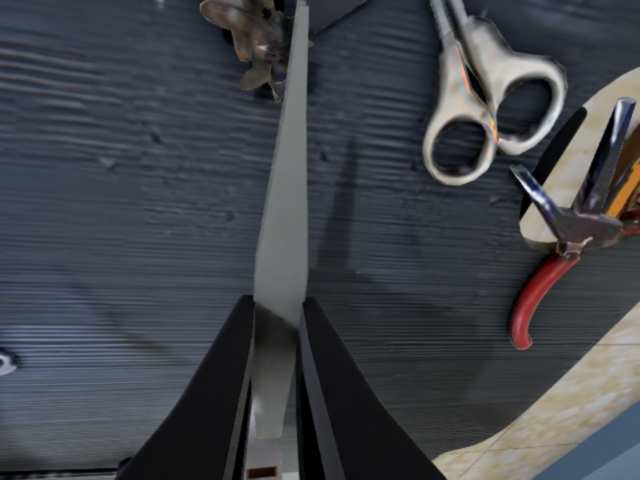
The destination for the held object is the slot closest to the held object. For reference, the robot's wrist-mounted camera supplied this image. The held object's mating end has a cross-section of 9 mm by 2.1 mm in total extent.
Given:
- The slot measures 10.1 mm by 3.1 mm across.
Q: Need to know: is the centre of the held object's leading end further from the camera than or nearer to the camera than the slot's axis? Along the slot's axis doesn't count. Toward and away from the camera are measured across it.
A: Nearer
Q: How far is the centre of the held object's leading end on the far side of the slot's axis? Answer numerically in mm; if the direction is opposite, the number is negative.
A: -3.6
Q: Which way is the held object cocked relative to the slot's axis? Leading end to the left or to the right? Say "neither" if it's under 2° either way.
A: neither
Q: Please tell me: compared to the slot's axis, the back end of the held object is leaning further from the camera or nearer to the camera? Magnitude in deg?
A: Nearer, 0.4°
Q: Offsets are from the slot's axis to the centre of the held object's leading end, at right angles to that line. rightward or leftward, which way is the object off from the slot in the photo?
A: rightward
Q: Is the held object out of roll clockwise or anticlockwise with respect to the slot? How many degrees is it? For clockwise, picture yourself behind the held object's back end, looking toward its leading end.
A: Clockwise, 2.2°
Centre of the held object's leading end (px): (267, 435)
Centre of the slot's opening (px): (261, 472)
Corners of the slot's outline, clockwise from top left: (248, 469), (274, 467), (275, 475), (248, 478)
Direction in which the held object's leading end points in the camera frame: [-0.12, 0.78, 0.61]
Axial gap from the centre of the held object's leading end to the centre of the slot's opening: 39.3 mm
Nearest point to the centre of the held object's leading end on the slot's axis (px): (266, 423)
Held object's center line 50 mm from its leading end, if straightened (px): (278, 335)
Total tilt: 0.9°
